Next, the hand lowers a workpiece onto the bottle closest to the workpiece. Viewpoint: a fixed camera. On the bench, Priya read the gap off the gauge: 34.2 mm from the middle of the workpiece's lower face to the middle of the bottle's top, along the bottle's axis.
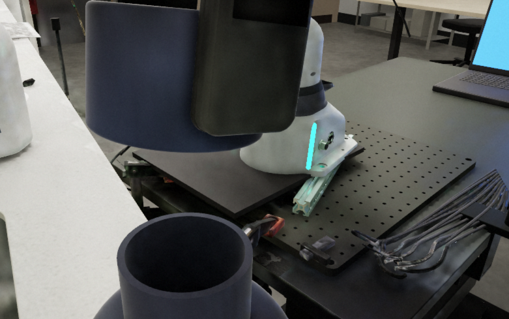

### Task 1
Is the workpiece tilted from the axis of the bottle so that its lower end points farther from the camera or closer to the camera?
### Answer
Closer

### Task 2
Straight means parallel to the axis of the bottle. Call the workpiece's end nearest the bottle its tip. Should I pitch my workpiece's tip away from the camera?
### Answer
Yes.

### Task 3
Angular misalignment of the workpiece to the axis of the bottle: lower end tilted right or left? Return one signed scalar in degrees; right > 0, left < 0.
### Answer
-6

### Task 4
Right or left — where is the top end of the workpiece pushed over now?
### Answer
It is pushed over to the right.

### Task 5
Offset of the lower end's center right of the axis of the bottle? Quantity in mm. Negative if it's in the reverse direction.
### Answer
-1

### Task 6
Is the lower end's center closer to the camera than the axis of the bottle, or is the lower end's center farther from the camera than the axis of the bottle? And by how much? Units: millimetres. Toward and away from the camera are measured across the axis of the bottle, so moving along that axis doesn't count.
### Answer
4 mm farther

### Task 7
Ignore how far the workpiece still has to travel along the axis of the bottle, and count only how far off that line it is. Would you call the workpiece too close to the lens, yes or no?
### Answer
No

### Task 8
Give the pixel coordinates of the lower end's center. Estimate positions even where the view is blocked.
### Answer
(175, 126)

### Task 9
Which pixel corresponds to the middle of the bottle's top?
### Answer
(185, 249)

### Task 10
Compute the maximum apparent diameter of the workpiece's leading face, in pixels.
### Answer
177

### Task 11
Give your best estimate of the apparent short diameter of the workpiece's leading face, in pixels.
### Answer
46

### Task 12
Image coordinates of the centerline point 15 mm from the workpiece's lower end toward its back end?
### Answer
(179, 64)

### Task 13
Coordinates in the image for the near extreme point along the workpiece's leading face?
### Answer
(177, 154)

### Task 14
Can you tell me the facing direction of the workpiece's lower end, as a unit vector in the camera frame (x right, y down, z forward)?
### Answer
[-0.09, 0.95, 0.31]

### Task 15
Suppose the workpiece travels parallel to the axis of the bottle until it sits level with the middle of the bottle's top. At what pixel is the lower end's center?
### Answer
(181, 241)

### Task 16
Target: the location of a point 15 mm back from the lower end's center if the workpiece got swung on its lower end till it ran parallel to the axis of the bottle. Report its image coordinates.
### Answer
(172, 65)

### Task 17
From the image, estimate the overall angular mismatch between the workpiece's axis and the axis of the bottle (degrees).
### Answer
9
